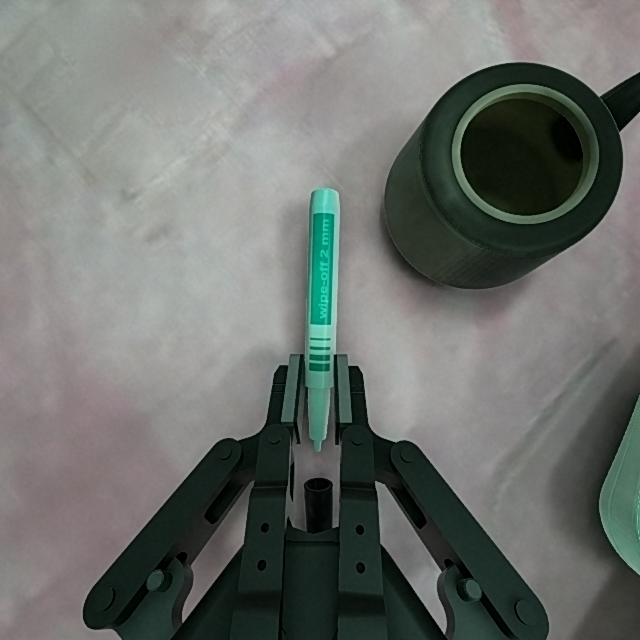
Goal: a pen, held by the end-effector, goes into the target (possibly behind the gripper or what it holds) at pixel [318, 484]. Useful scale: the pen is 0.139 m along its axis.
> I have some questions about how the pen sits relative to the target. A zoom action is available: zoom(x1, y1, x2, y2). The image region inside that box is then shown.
zoom(270, 410, 400, 540)
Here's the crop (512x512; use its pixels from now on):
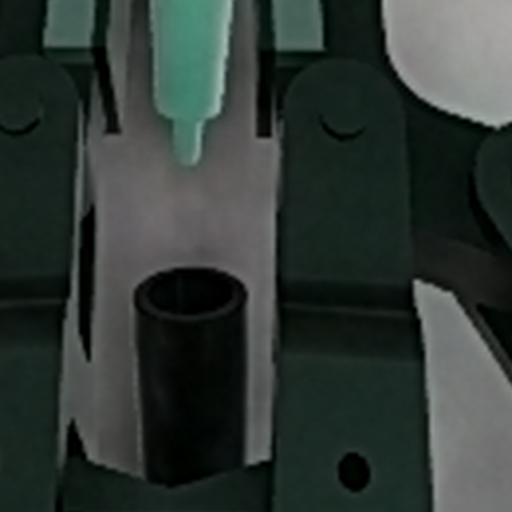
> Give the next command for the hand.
Tilt the pen's rear end 3 degrees left and 6 degrees farther from the camera, pivoting on its leading end. Move the pen 1.7 mm farther from the camera. Then slide it straight in.
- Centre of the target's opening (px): [190, 292]
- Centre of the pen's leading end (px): [186, 163]
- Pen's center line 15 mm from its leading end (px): [189, 57]
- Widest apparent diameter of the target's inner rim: 87 px
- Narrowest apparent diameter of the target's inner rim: 43 px
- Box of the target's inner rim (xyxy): [146, 272, 233, 314]
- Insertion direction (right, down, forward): [0.02, 1.00, -0.05]
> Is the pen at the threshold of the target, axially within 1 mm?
No
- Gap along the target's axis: 18.3 mm
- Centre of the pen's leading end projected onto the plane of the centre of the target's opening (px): [189, 298]
